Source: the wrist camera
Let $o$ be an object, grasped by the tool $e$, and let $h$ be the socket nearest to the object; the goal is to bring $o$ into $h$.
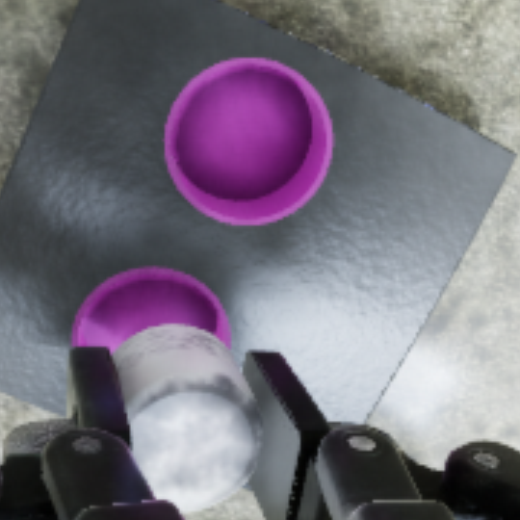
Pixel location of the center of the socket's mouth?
[151, 342]

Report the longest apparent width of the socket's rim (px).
147 px

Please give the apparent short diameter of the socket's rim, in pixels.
133 px

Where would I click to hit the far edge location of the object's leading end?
[174, 455]

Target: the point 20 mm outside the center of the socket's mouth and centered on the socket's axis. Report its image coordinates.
[154, 386]

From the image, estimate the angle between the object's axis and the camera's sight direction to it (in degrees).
29°

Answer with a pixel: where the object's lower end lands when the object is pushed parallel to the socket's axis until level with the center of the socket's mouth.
[165, 356]

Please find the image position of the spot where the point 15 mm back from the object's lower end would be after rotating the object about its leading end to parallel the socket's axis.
[173, 431]

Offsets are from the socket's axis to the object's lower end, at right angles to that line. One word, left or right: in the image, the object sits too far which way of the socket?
right

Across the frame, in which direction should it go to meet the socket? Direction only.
left

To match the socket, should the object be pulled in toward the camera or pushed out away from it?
Pulled in

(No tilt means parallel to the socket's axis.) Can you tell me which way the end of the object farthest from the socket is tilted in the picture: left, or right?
Right

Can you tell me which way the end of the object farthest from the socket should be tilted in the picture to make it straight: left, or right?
Left
